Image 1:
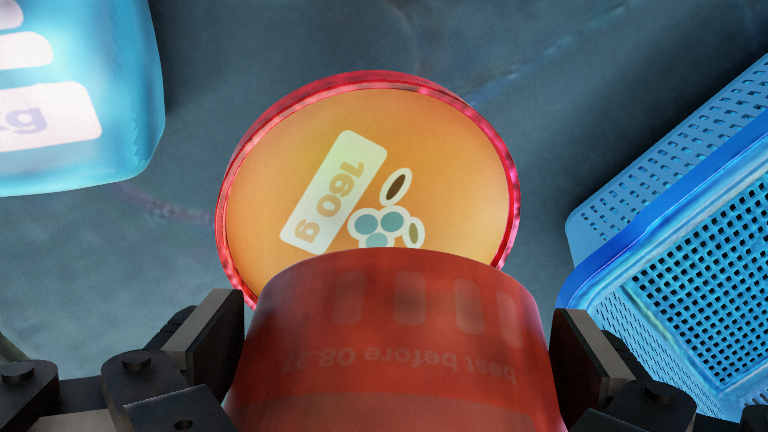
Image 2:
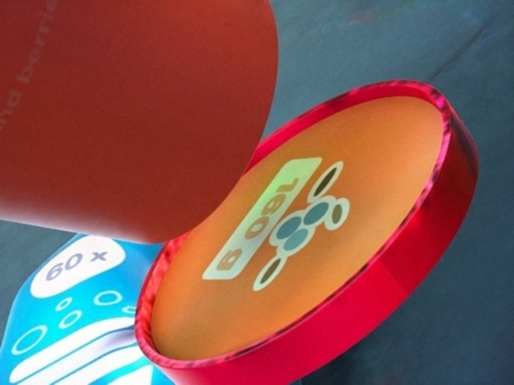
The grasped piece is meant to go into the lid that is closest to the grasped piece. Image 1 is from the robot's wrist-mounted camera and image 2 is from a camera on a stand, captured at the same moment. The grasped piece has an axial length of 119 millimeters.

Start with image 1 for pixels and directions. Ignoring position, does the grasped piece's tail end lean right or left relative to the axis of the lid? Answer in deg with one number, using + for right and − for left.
-17
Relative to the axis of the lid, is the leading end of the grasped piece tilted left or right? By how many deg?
17 degrees right
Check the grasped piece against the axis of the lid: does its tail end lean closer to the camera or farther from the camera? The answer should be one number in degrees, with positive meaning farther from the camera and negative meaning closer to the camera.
+23
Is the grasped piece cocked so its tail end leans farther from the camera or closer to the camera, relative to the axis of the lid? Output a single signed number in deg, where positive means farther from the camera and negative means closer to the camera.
+23
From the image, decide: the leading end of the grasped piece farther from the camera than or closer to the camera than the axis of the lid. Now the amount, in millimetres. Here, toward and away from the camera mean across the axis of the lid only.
1 mm farther
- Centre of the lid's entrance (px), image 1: [374, 231]
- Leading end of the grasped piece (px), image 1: [397, 316]
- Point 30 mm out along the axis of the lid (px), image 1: [388, 278]
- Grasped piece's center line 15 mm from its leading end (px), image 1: [395, 363]
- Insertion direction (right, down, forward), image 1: [-0.17, -0.49, 0.85]
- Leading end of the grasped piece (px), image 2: [183, 103]
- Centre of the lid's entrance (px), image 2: [287, 217]
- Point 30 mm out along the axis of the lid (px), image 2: [224, 146]
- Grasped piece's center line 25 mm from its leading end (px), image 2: [113, 76]
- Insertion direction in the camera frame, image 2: [0.60, 0.69, 0.40]
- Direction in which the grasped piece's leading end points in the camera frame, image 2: [0.75, 0.27, 0.60]
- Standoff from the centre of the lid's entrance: 48 mm
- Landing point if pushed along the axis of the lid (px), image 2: [285, 219]
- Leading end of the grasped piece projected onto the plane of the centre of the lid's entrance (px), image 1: [373, 233]
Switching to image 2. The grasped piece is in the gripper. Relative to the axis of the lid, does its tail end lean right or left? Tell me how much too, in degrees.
23 degrees left
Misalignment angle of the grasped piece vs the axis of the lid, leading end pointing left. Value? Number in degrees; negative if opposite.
-23
